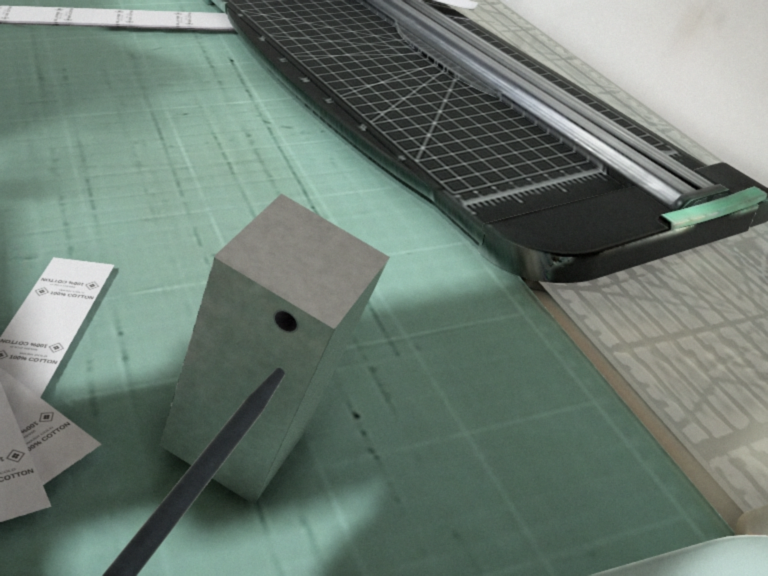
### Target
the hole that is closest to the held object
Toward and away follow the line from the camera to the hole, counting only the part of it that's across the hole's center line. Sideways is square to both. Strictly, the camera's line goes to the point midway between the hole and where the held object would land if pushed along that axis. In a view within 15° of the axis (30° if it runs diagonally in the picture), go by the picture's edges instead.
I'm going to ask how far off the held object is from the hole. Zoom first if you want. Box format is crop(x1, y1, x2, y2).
crop(200, 280, 390, 470)
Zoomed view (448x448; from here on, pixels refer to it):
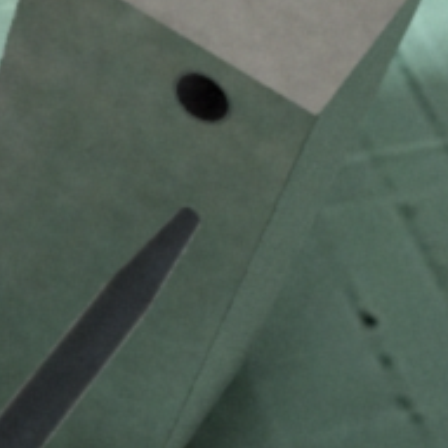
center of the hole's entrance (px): (202, 97)
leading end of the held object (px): (188, 217)
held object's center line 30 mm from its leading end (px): (19, 433)
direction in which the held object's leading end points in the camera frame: [0.39, -0.53, 0.75]
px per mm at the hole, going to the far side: 6.8
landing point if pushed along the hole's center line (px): (249, 142)
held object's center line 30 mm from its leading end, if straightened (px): (18, 431)
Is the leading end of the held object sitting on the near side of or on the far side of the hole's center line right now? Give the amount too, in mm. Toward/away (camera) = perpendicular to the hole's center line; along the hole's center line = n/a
far side, 0.7 mm
